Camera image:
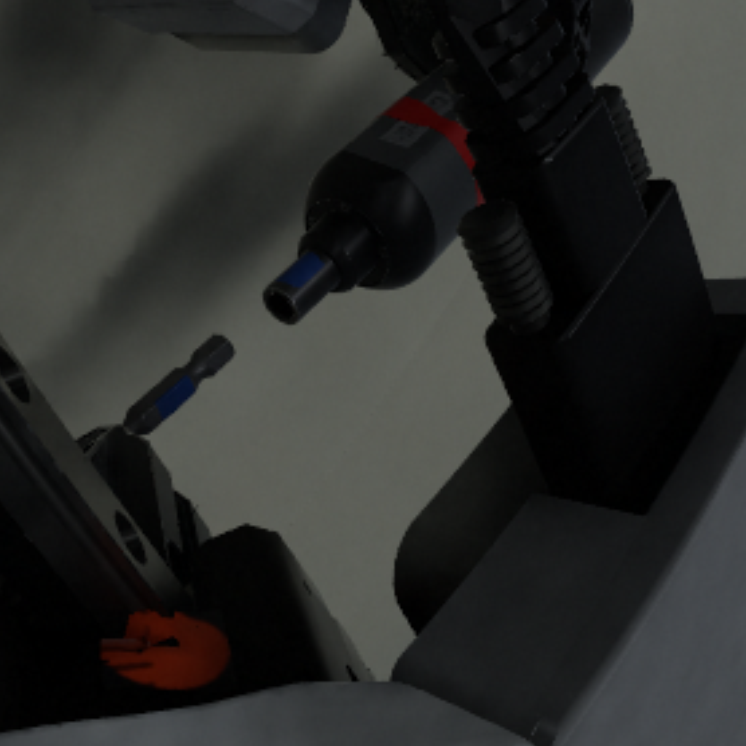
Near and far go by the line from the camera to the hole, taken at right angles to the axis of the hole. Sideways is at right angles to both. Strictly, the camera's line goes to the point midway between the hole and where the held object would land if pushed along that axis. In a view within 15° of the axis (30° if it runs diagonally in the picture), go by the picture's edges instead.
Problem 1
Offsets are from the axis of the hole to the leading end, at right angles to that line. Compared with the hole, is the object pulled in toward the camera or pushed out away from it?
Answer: Pushed out
